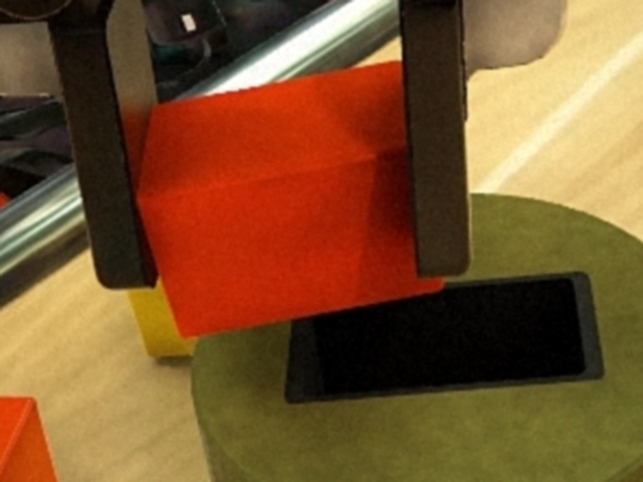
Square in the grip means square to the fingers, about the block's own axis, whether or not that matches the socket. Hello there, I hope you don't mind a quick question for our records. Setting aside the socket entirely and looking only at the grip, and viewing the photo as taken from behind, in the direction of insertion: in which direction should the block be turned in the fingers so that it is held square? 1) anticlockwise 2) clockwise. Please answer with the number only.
2
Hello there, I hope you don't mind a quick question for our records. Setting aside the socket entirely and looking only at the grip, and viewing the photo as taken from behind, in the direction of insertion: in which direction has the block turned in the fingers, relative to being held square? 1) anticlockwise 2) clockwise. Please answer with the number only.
1
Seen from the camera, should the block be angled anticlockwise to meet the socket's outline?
No
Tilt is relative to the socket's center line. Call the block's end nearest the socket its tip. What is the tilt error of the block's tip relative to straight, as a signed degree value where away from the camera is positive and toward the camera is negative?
+17°
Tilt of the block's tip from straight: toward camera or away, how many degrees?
Away, 17°
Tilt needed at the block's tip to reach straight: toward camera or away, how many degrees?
Toward, 17°
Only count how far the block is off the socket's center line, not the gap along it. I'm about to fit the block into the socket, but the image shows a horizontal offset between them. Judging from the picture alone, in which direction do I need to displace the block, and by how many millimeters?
Right, 17.3 mm.
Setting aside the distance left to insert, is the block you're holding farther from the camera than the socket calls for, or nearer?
Farther
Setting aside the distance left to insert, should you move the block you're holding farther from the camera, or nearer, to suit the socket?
Nearer
